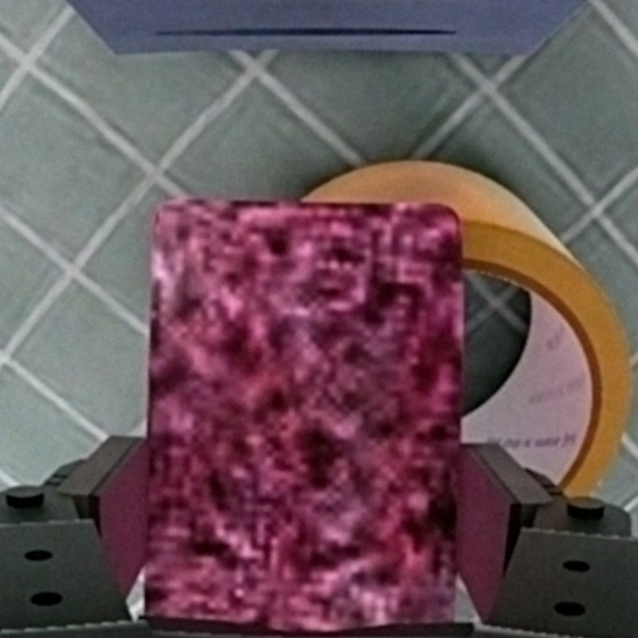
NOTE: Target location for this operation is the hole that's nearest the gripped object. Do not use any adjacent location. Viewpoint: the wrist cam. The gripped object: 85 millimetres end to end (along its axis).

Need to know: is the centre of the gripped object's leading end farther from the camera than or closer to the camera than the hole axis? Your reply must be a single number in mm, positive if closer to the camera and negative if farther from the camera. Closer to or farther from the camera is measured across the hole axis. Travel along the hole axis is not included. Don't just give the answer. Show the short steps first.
Leading end at (308, 201), hole at (306, 32)
Gap along the axis ≈ 32.4 mm
Pushed straight in, it lands at (306, 27)
Its miss has a component of 4.1 px closer to the camera
Scale that way ≈ 1.55 px/mm
Offset = 4.1 / 1.55 = 2.6 mm
=> 2.6

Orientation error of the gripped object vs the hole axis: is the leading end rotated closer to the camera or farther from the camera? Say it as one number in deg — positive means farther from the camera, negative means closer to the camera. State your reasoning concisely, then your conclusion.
If it were straight, the gripped object would be seen about 85° from end-on
It's seen about 75° from end-on
Its back end leans 85 - 75 = 10° closer to the camera, so its leading end points farther from the camera
=> 10

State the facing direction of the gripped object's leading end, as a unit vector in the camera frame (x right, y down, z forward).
[0.02, -0.99, 0.11]

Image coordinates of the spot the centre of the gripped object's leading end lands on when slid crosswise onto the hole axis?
(307, 202)

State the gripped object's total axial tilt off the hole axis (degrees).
10°
